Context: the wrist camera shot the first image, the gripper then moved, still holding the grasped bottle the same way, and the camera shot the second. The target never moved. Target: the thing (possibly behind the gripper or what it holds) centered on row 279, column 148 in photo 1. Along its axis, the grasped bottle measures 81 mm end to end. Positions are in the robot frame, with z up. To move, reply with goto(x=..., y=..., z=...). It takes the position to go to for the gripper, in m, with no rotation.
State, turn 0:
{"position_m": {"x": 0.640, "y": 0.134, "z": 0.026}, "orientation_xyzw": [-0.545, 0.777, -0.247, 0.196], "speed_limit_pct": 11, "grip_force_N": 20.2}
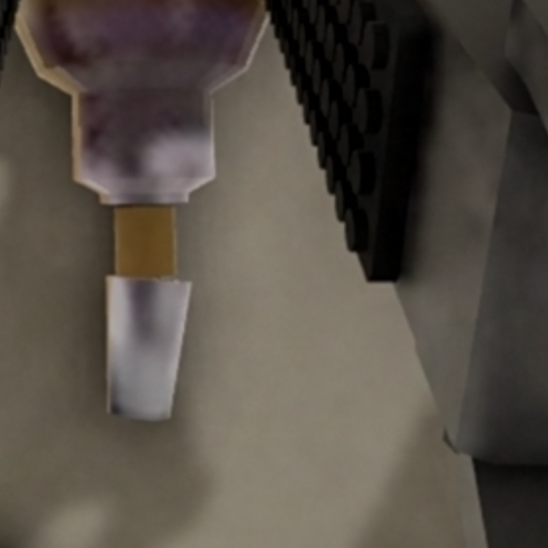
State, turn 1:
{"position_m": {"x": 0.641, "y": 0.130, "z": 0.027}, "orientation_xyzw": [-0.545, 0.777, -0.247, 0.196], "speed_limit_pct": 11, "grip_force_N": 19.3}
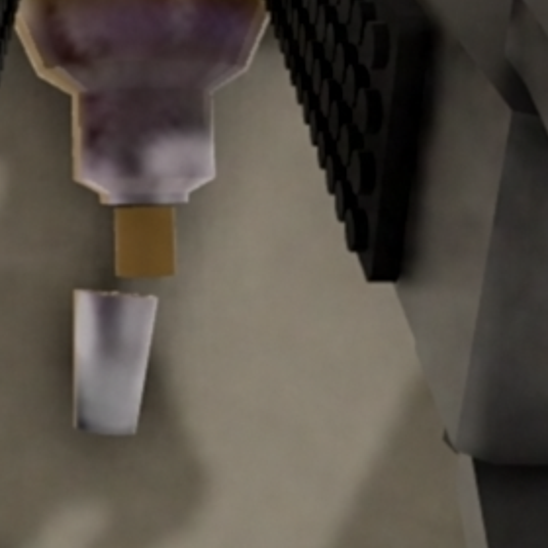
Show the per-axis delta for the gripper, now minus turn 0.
{"x": 0.001, "y": -0.004, "z": 0.001}
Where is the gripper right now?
{"x": 0.641, "y": 0.130, "z": 0.027}
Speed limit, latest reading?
11%
